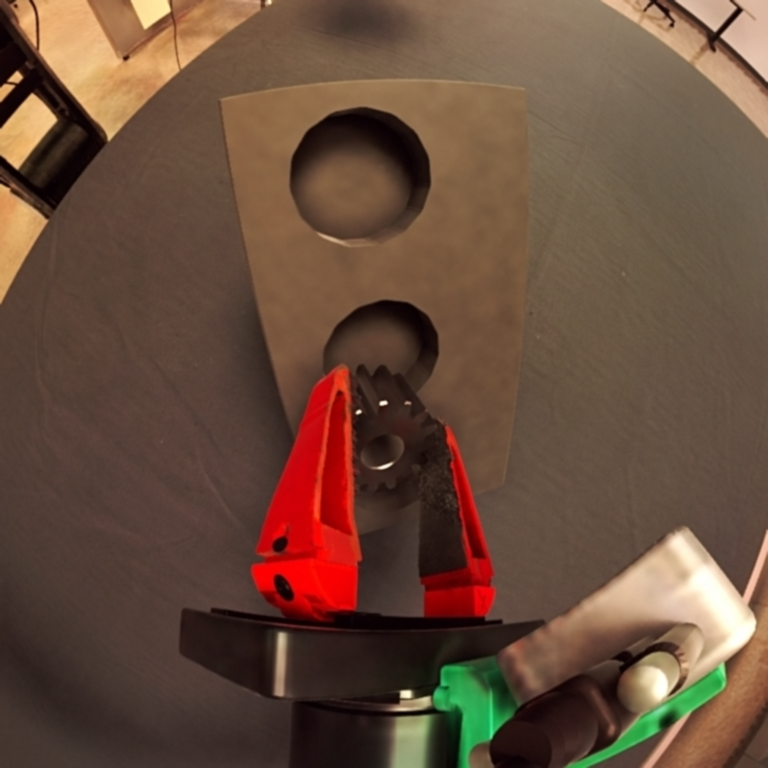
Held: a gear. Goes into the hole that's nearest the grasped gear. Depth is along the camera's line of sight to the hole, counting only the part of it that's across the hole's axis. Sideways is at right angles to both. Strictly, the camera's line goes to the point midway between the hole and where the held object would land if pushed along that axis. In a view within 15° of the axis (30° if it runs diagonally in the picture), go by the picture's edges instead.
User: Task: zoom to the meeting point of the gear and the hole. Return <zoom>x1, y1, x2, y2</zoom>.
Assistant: <zoom>190, 200, 500, 510</zoom>
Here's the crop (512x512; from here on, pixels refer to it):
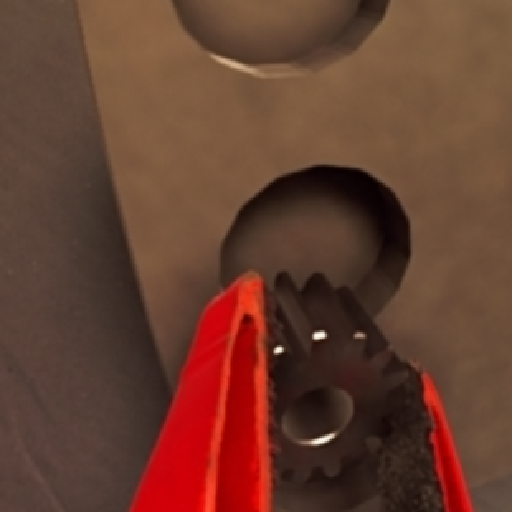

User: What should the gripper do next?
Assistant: Tilt the gear's back end 2° towards the camera, pivoting on its leading end. Move the gear 17.1 mm right and 13.7 mm towards the camera. Then push it straight in.
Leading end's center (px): (283, 347)
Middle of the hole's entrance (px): (318, 262)
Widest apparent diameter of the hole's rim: 203 px
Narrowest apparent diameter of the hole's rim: 170 px
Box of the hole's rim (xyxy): [219, 165, 410, 346]
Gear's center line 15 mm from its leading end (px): (303, 386)
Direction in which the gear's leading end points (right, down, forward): [-0.33, -0.52, 0.79]
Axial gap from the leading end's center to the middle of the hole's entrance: 3.2 mm
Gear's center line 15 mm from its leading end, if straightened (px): (302, 384)
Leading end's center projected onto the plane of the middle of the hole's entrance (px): (280, 339)
